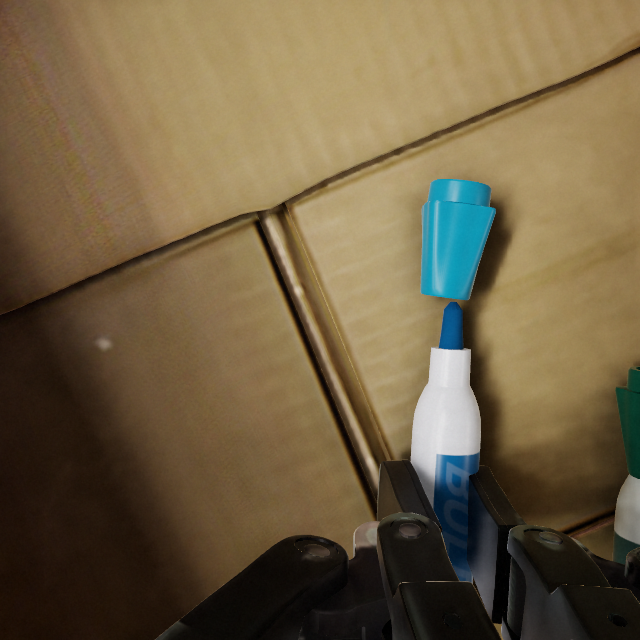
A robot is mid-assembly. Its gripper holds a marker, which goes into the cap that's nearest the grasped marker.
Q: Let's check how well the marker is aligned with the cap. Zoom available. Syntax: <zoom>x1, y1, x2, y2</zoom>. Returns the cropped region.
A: <zoom>390, 270, 540, 420</zoom>
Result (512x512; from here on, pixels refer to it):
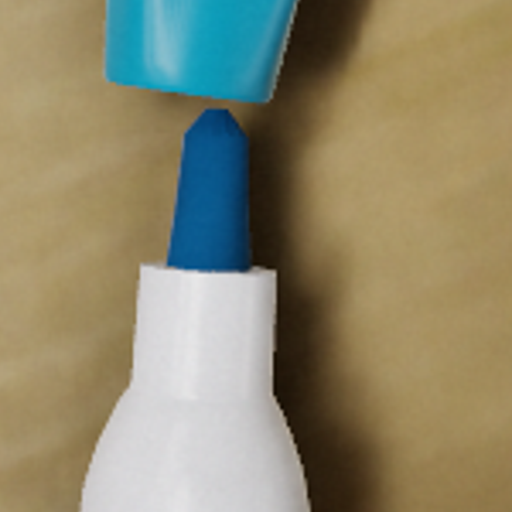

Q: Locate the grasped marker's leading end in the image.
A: (216, 108)

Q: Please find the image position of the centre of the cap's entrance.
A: (186, 92)

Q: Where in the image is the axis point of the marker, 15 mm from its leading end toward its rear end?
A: (205, 307)

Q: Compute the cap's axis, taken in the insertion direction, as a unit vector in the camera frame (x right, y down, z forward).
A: [0.13, -0.99, -0.08]

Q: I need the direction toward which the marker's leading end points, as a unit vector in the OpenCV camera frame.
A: [0.05, -1.00, -0.05]

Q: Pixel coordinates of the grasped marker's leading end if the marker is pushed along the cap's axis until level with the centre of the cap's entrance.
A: (218, 96)

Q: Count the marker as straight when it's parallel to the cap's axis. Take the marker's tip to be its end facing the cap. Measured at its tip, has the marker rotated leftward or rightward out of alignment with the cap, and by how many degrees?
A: Leftward, 5°
